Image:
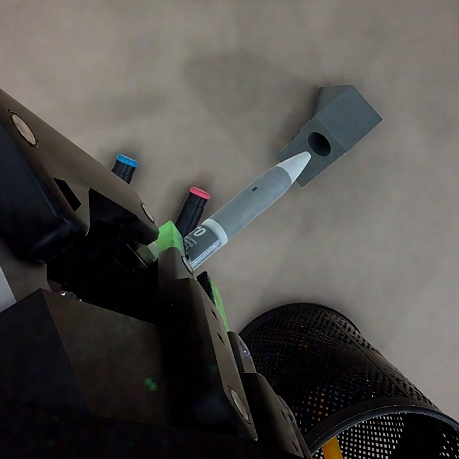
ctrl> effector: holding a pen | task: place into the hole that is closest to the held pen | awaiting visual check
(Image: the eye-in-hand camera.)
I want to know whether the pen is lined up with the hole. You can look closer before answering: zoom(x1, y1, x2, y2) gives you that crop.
zoom(210, 100, 360, 250)
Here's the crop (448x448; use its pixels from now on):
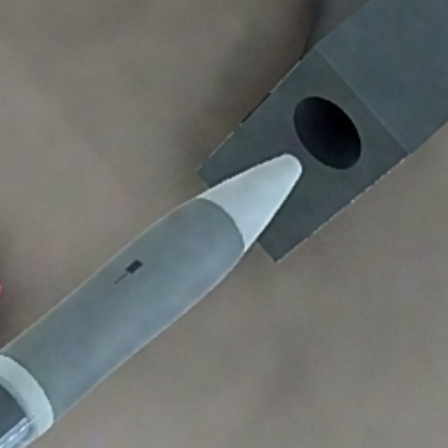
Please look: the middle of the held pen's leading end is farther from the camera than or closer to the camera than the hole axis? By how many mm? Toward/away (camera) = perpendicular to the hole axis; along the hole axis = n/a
closer, 3.0 mm
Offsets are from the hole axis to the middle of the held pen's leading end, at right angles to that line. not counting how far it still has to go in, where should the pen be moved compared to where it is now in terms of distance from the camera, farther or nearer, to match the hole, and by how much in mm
farther, 3.0 mm
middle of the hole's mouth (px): (326, 133)
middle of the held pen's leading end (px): (292, 164)
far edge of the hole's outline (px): (307, 150)
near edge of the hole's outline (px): (347, 115)
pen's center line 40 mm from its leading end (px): (81, 340)
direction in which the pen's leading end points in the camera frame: [0.69, -0.59, 0.42]
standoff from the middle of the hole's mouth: 9.9 mm
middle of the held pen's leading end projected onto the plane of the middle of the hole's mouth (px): (338, 124)
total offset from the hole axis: 3.0 mm
